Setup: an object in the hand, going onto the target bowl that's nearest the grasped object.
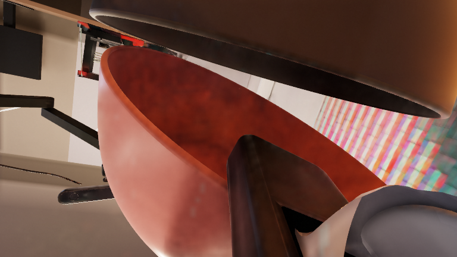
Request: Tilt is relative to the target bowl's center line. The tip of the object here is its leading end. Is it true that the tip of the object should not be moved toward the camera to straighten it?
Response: Yes

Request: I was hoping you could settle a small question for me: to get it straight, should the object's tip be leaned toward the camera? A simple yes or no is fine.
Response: No

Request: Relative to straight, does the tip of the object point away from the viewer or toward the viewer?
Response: toward

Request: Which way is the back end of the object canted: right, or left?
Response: It's canted left.

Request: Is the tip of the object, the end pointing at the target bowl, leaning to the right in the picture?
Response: Yes

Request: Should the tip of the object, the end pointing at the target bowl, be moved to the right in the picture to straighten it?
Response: No

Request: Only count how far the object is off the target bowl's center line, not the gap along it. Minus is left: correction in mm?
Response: -13.5 mm

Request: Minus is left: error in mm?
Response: 13.5 mm
